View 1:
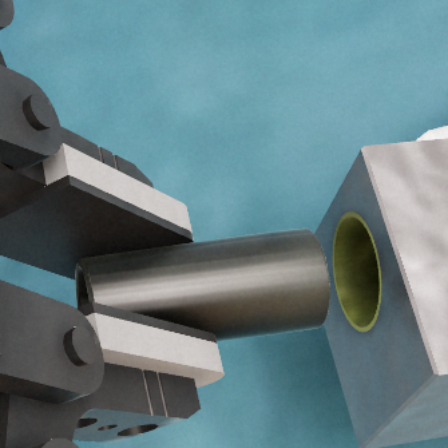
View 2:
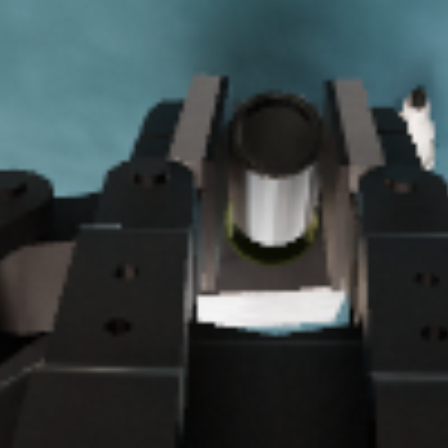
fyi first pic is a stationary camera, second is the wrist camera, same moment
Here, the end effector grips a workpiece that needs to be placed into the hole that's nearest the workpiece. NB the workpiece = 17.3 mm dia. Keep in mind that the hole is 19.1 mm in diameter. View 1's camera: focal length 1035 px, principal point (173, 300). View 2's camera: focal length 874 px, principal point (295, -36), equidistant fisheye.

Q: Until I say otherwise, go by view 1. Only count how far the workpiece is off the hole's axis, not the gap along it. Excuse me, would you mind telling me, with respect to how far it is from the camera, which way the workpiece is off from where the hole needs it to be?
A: Too far from the camera
